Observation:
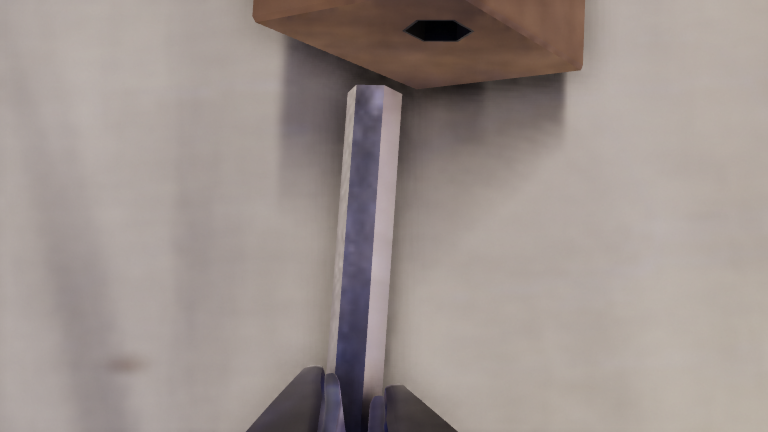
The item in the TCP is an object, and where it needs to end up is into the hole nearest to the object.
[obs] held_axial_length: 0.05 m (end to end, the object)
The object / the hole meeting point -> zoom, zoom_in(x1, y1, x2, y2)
zoom_in(160, 0, 590, 430)
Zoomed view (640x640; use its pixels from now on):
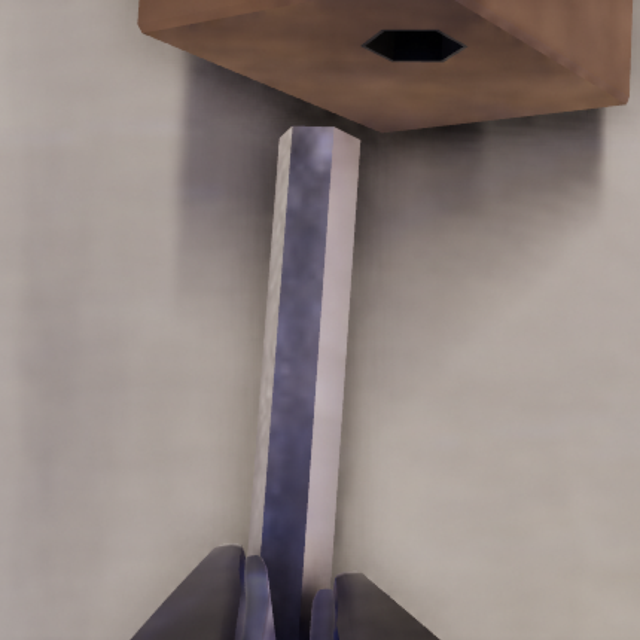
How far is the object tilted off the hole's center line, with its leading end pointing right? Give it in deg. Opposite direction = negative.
1
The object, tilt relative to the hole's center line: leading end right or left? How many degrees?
1° right
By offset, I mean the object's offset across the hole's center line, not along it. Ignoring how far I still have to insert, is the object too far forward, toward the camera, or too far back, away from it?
It's too far back.
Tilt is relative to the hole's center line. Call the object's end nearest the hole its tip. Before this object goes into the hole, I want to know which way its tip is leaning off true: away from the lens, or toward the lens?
Away from the lens
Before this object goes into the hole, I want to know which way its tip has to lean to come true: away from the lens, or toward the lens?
Toward the lens
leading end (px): (319, 138)
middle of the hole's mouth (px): (413, 46)
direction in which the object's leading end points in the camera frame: [0.07, -0.99, 0.16]
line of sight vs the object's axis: 73°
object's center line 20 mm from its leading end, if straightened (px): (302, 437)
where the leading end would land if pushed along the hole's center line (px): (324, 56)
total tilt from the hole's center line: 3°
